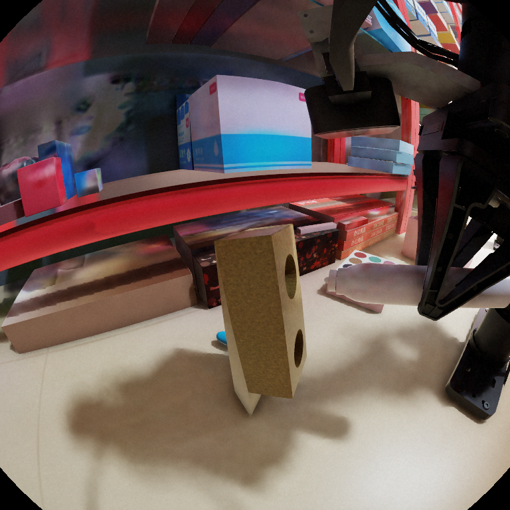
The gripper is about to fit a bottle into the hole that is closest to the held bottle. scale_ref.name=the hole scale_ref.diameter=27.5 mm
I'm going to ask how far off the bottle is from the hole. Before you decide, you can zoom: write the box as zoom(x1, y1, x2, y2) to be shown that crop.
zoom(260, 190, 450, 380)
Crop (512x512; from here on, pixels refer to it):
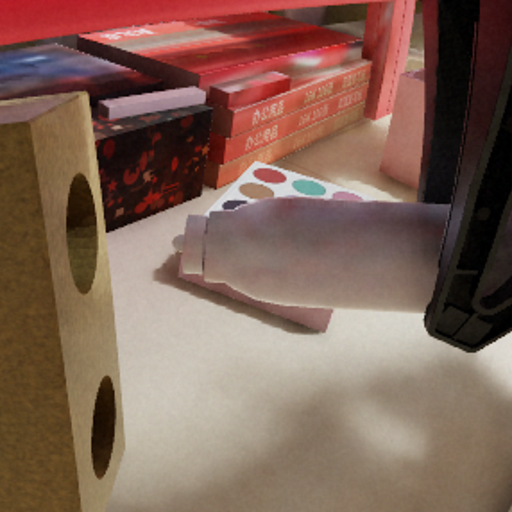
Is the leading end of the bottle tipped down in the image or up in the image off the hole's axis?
Up
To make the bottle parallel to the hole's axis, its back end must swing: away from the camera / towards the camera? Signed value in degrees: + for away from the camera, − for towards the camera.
+1
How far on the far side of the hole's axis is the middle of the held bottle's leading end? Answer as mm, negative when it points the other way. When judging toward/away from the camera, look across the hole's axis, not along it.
+0.9
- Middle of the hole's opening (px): (83, 233)
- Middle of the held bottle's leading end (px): (172, 242)
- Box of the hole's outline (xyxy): [66, 172, 97, 294]
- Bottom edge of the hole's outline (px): (85, 294)
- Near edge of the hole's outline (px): (66, 233)
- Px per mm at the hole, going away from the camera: 1.1
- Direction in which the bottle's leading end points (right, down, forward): [-0.90, -0.05, 0.43]
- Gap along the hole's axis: 19.8 mm
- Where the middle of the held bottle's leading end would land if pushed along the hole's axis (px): (85, 246)
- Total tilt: 7°
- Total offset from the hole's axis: 3.0 mm
